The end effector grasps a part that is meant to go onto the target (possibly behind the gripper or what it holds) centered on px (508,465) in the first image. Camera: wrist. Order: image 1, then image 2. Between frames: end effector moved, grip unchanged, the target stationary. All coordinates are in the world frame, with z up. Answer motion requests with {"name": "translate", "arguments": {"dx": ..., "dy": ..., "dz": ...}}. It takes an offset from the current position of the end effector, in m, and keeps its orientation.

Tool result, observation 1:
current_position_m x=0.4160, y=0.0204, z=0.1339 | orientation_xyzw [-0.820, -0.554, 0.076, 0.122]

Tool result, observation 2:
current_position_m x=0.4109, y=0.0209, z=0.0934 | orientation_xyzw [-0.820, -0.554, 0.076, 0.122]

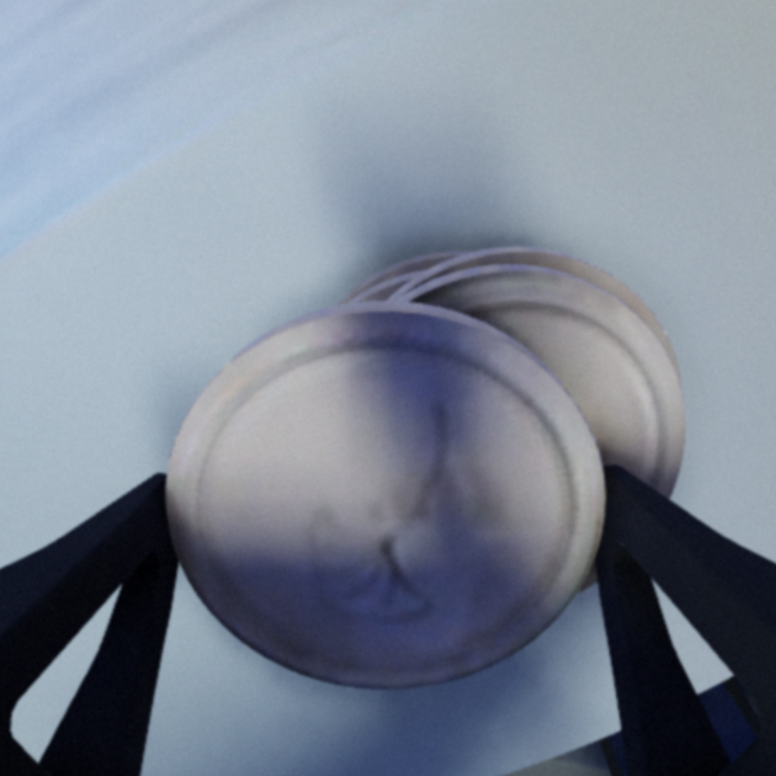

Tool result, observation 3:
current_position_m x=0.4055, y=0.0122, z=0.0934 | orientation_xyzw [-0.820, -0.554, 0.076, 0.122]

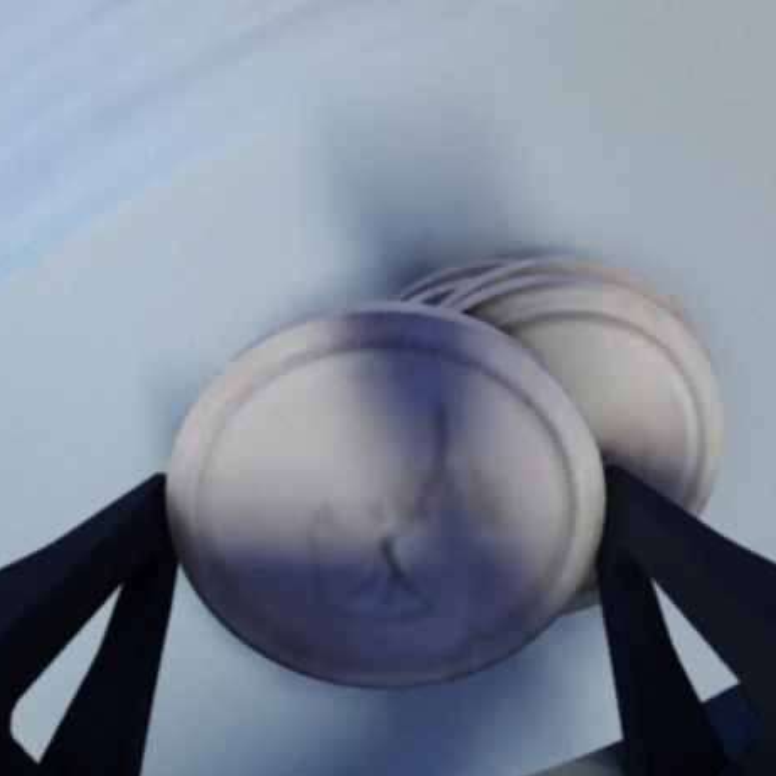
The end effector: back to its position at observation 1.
{"name": "translate", "arguments": {"dx": 0.0105, "dy": 0.0082, "dz": 0.0405}}
